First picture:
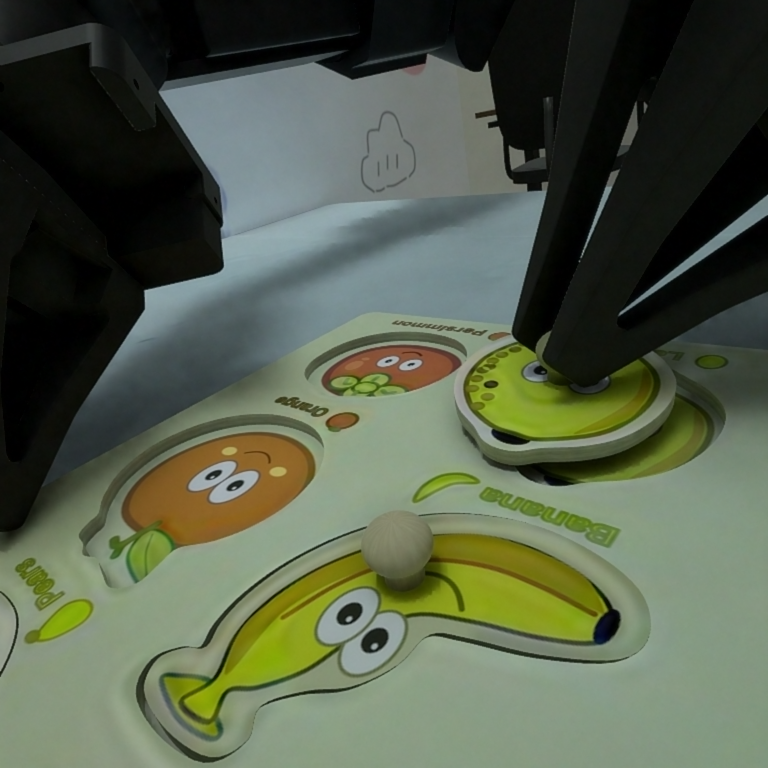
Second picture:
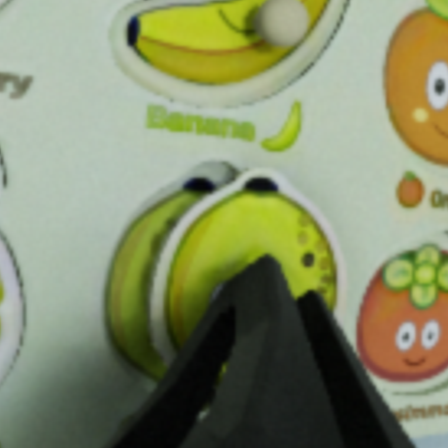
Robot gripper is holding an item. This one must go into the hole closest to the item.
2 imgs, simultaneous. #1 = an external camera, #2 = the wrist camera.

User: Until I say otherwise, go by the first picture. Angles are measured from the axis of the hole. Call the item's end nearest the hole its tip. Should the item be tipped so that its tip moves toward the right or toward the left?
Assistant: Its tip should move toward the right.
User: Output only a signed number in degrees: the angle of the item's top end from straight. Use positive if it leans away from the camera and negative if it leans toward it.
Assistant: -5
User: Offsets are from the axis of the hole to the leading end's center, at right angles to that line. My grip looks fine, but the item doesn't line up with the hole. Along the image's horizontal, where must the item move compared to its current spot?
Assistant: To the right of it.
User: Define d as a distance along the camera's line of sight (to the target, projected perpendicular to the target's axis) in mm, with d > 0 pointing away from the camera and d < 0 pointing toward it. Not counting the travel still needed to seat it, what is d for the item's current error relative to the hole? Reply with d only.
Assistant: 4.2
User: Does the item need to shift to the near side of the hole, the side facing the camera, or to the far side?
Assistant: near
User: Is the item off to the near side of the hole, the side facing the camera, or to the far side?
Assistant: far
